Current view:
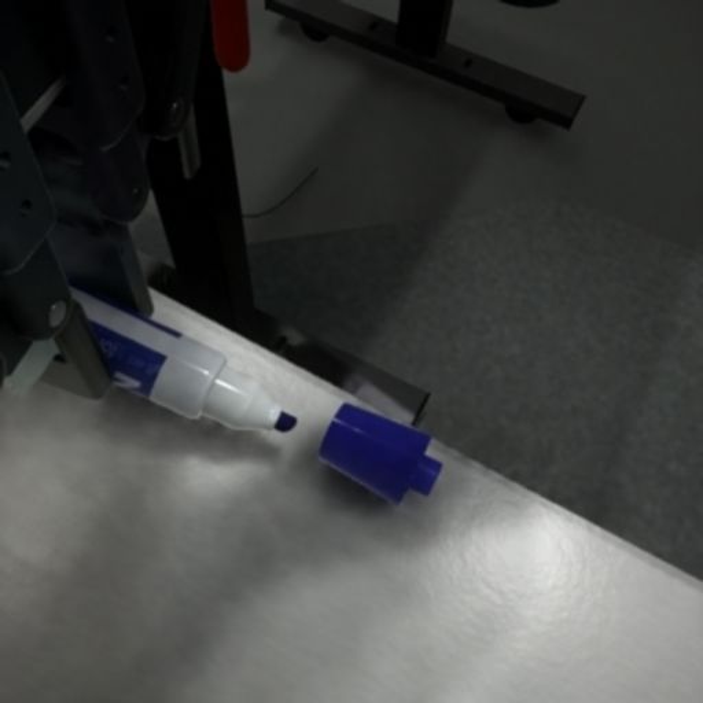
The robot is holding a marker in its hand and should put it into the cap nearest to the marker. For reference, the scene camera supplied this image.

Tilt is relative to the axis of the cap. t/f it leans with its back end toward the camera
true

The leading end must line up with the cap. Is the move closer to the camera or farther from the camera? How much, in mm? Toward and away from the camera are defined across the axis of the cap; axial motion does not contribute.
Can't tell exactly from this view: probably between 2 mm closer and 8 mm farther. A closer look or another angle would help.

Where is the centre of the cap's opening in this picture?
(332, 430)

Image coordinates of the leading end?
(295, 425)

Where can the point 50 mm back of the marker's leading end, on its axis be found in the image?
(104, 334)

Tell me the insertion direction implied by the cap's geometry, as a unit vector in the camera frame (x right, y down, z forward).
[0.89, 0.41, -0.17]

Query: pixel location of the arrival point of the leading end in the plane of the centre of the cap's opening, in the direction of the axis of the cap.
(323, 439)

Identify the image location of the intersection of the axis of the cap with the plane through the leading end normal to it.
(304, 416)
